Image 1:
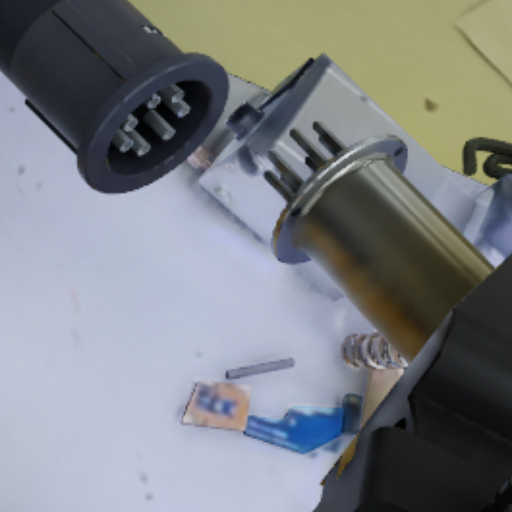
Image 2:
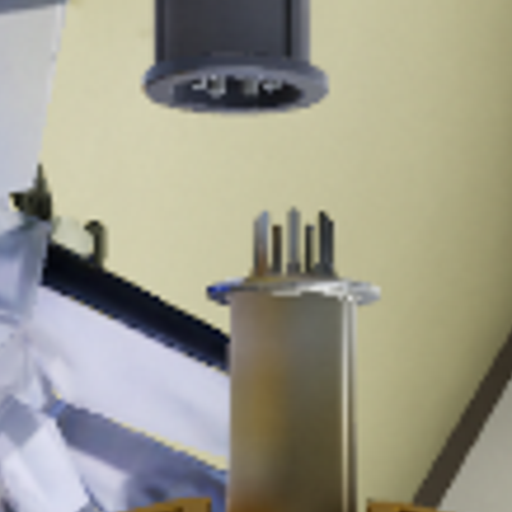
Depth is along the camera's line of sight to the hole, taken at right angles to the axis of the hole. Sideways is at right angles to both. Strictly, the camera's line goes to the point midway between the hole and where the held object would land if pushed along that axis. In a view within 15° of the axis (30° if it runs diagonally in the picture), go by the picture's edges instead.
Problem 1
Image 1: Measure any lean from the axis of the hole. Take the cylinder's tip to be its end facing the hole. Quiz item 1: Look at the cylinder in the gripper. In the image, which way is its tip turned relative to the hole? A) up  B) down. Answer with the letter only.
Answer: A

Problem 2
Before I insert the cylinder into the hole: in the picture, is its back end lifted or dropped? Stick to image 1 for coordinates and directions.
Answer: Dropped

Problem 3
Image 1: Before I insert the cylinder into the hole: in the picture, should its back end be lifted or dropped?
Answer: Lifted

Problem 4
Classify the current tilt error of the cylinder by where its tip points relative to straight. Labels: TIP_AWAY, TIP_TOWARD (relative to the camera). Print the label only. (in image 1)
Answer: TIP_AWAY

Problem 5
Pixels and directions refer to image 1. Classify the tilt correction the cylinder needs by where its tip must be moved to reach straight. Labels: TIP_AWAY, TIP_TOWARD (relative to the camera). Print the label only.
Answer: TIP_TOWARD

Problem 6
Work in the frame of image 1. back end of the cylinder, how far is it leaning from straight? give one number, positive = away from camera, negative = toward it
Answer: -3.4°

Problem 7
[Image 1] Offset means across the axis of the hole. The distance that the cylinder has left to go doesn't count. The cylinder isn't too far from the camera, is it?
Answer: Yes, it is.

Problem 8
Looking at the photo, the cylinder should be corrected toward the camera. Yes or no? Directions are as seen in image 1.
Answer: Yes

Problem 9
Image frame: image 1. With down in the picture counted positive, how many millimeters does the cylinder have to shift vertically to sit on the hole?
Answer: 13 mm

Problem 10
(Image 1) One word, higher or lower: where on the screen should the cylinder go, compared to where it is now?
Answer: lower
